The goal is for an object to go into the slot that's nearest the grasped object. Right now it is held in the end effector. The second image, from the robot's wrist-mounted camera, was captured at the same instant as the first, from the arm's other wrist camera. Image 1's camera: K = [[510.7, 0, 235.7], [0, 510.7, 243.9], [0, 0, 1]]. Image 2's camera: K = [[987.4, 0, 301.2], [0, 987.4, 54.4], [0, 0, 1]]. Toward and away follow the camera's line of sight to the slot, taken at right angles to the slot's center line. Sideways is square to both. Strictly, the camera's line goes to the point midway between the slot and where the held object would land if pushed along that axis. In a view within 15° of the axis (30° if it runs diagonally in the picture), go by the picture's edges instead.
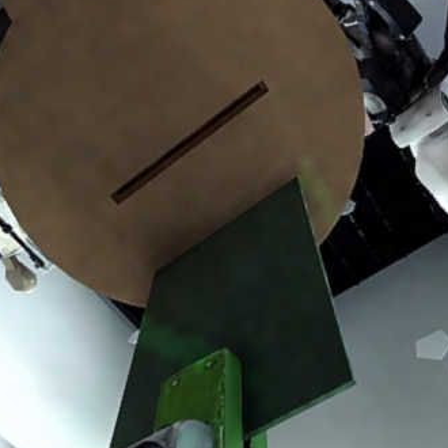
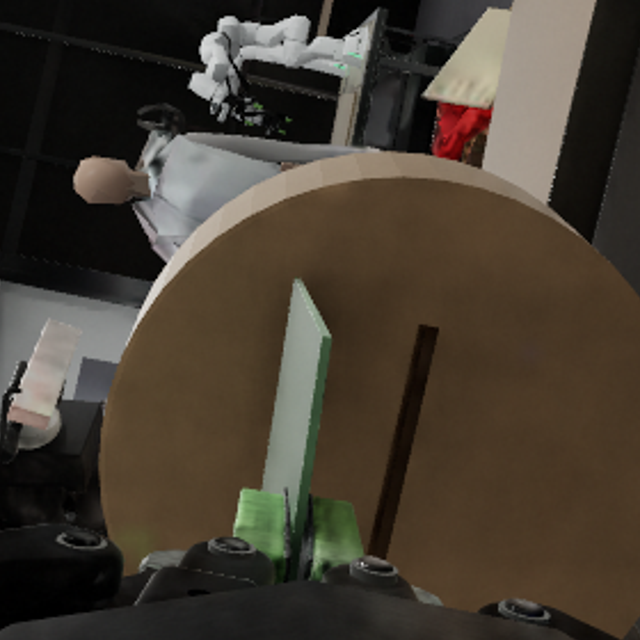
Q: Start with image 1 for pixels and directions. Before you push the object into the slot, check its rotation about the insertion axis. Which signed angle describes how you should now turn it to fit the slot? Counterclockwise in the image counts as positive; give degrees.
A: -3°
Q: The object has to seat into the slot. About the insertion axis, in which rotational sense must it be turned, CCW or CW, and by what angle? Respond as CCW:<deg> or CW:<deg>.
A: CW:3
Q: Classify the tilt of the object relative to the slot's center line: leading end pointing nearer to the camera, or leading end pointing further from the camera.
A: Nearer
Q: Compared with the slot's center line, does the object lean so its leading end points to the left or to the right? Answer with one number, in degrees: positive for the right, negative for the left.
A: +13
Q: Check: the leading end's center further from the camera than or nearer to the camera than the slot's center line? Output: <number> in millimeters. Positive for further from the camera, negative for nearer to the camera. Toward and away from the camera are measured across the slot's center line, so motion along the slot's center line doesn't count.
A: +38
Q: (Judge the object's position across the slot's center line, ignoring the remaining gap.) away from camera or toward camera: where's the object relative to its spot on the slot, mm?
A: away from camera, 38 mm
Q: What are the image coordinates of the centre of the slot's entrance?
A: (189, 143)
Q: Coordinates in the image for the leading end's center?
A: (223, 227)
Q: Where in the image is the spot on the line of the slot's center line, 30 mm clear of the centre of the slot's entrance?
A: (196, 155)
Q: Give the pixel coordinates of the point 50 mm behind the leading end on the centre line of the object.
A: (220, 291)
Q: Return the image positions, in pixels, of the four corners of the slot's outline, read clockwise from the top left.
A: (109, 195), (262, 79), (269, 90), (117, 205)
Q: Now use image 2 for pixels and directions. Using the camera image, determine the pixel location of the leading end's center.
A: (273, 431)
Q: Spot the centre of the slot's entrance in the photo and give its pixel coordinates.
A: (396, 469)
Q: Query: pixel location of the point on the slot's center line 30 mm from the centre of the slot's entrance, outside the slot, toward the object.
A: (409, 531)
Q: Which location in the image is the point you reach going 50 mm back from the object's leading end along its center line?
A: (276, 484)
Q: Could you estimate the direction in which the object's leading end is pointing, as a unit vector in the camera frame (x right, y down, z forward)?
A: [-0.04, 0.15, 0.99]
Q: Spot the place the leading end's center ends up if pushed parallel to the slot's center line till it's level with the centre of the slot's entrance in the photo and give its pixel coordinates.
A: (274, 410)
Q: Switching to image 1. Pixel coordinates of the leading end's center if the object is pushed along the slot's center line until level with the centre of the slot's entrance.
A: (219, 219)
